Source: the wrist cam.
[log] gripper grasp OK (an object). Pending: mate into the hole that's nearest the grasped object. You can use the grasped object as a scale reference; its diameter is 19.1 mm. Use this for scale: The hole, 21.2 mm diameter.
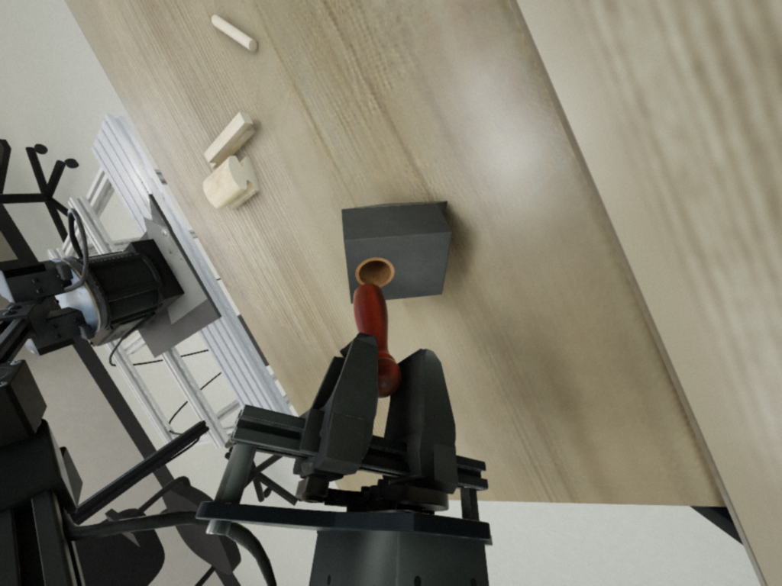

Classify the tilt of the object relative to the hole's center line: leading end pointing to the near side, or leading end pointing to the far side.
far side
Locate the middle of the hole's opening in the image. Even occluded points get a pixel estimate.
(375, 273)
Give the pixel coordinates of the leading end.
(368, 295)
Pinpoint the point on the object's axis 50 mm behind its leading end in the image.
(376, 354)
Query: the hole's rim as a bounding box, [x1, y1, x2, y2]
[358, 260, 391, 285]
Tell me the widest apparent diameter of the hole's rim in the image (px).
32 px
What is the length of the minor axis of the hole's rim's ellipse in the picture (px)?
25 px
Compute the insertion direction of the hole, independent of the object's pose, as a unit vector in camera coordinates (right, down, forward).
[-0.15, -0.67, 0.72]
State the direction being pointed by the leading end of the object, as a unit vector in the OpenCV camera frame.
[-0.14, -0.55, 0.82]
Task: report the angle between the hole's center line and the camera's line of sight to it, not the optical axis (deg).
40 deg
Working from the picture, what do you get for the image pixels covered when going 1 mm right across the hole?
1.5
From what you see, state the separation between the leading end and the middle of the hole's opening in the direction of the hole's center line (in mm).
19.4 mm
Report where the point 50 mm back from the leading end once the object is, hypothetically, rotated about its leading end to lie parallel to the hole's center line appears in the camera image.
(378, 365)
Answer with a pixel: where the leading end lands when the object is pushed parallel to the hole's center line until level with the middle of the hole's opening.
(365, 275)
